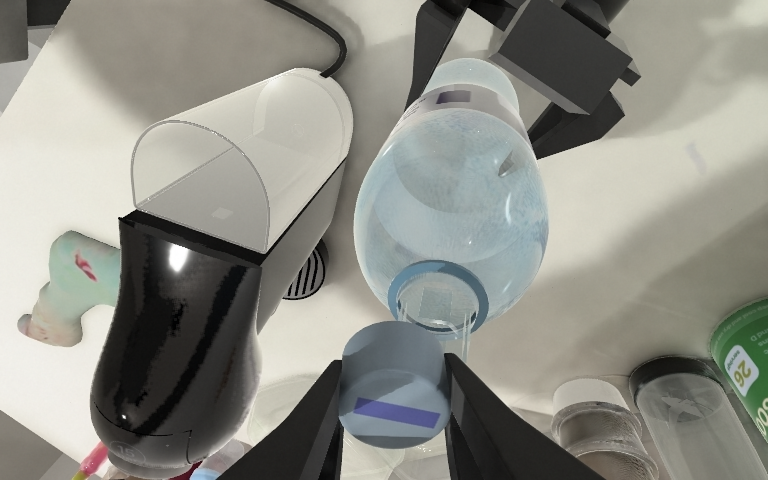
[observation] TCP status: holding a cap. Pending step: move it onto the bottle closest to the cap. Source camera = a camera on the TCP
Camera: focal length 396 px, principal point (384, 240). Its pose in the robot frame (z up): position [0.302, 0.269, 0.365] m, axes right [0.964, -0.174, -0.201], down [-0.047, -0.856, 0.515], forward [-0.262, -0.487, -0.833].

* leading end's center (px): (393, 361)
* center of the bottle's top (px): (430, 346)
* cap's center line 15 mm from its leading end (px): (394, 406)
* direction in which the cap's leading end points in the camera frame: [0.01, -0.46, 0.89]
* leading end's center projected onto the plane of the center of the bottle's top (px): (397, 343)

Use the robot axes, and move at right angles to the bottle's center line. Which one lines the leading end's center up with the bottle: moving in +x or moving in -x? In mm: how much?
+x, 10 mm

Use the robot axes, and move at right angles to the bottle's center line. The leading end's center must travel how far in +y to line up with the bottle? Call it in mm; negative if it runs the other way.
-1

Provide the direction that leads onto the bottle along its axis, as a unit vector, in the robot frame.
[0.00, 0.00, -1.00]

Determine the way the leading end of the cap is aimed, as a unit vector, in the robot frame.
[-0.21, -0.04, -0.98]

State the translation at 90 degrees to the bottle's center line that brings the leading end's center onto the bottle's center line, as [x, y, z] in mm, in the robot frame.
[9.7, -1.1, 0.0]

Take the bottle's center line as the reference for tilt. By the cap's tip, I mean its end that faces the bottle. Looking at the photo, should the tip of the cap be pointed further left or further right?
It should be pointed further right.

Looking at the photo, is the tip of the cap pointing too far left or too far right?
It's pointing too far left.

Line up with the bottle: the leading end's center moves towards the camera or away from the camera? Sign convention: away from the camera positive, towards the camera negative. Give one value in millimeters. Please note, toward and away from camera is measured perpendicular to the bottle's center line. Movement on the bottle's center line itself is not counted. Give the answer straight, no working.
-2

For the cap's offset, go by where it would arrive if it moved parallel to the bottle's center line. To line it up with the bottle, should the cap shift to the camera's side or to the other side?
the camera's side

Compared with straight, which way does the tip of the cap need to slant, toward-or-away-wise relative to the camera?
Toward the camera

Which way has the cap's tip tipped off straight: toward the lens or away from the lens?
Away from the lens, by 5.6°.
